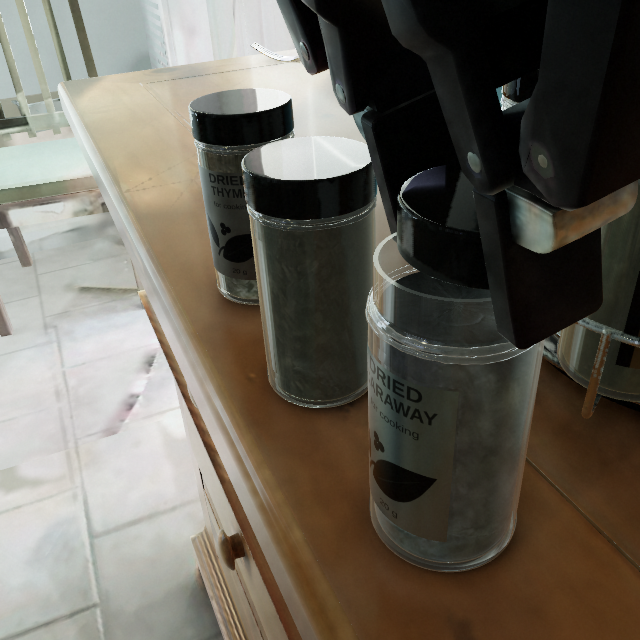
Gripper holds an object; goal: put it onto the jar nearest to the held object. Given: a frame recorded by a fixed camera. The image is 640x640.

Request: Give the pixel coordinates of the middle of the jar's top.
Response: (459, 257)
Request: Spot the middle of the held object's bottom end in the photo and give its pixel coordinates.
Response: (492, 243)
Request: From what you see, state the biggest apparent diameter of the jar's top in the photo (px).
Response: 176 px
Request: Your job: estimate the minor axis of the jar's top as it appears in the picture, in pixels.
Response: 80 px
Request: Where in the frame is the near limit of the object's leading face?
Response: (490, 290)
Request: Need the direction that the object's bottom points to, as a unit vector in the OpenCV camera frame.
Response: [0.06, 0.84, 0.54]
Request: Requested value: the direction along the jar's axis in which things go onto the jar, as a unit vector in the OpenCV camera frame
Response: [0.05, 0.84, 0.54]
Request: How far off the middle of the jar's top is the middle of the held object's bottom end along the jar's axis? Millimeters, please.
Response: 1.8 mm
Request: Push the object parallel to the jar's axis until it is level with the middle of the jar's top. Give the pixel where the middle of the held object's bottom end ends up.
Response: (491, 250)
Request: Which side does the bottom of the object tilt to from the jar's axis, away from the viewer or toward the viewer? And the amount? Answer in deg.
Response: 0°
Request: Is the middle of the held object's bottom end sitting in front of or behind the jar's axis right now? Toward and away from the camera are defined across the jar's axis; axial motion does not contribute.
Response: Behind
